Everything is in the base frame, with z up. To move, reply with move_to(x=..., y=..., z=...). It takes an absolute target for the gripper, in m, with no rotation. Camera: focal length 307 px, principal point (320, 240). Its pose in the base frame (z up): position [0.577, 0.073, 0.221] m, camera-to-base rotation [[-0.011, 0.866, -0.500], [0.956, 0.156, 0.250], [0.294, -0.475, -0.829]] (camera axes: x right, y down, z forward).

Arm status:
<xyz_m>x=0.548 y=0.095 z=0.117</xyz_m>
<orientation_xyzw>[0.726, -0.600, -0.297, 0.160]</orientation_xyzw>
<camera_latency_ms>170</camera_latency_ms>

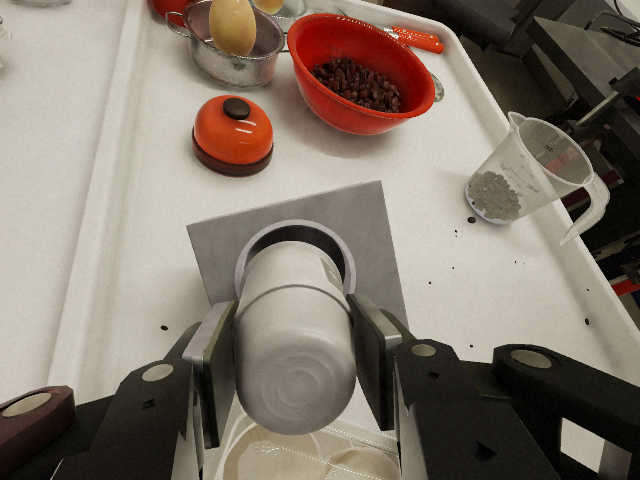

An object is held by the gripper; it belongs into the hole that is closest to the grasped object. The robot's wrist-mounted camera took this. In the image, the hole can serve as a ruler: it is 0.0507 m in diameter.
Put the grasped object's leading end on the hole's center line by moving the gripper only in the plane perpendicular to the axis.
move_to(x=0.544, y=0.096, z=0.120)

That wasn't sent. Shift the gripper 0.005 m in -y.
move_to(x=0.548, y=0.090, z=0.117)
